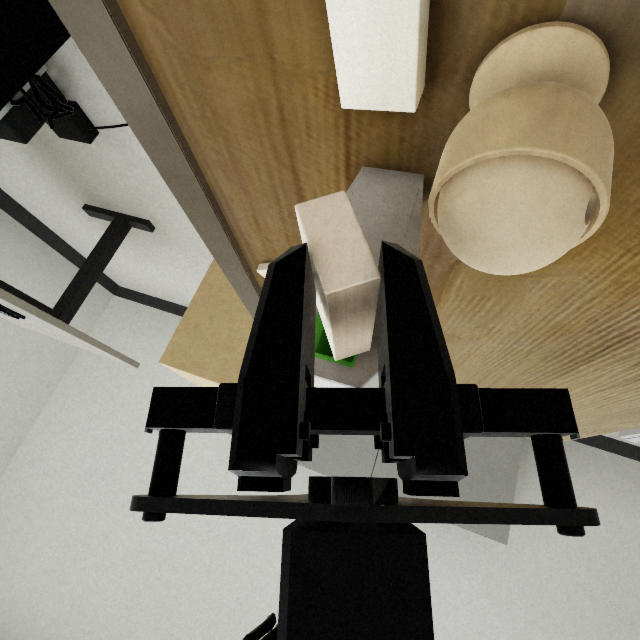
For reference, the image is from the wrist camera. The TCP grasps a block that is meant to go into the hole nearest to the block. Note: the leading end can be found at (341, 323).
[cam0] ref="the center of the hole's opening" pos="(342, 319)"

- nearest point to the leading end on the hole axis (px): (341, 316)
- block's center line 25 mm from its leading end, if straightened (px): (335, 294)
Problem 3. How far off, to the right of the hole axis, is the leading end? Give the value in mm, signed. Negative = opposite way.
-0.6
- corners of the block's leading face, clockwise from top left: (313, 297), (347, 287), (370, 350), (335, 361)
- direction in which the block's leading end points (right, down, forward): [0.08, 0.38, 0.92]
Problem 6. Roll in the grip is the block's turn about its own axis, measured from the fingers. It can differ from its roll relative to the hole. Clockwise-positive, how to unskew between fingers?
+18°
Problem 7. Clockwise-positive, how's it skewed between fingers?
-18°
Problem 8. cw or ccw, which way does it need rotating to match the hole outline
cw
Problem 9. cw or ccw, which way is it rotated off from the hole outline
ccw
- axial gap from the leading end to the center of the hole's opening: 2.6 mm
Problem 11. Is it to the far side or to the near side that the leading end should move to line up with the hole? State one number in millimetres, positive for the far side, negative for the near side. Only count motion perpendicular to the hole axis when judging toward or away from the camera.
+2.8
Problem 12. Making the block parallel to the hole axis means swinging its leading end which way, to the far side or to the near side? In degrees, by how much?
3° to the near side
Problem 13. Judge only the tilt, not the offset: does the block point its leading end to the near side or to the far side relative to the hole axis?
far side
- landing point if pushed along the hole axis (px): (341, 325)
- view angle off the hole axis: 25°
